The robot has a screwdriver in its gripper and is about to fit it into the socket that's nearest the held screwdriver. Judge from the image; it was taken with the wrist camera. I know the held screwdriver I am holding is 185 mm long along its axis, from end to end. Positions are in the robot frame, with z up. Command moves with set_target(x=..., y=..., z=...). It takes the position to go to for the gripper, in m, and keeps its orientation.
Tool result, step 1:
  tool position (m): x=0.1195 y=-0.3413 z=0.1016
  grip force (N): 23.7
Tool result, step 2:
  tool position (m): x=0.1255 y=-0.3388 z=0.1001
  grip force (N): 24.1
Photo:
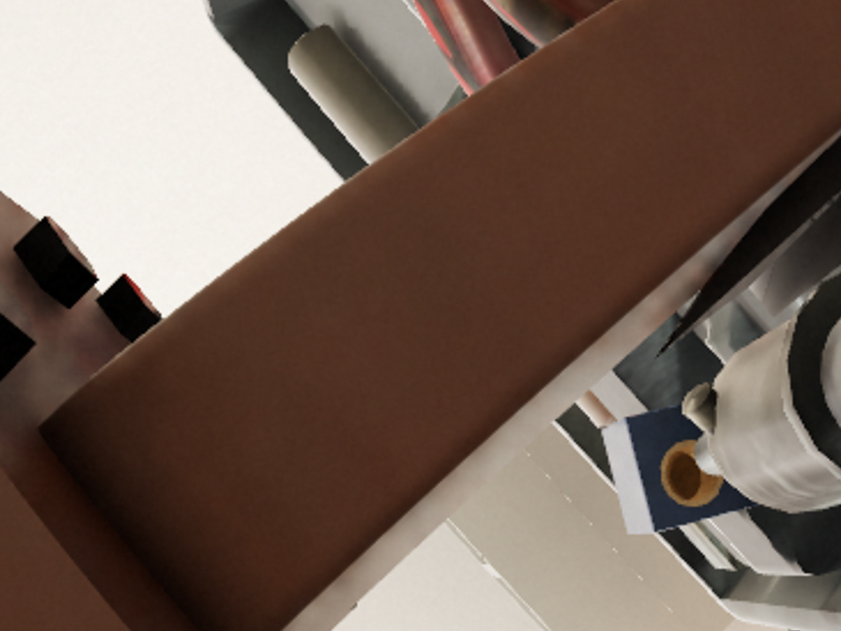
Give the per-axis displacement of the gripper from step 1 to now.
x=0.0060 y=0.0025 z=-0.0015
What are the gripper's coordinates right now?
x=0.1255 y=-0.3388 z=0.1001
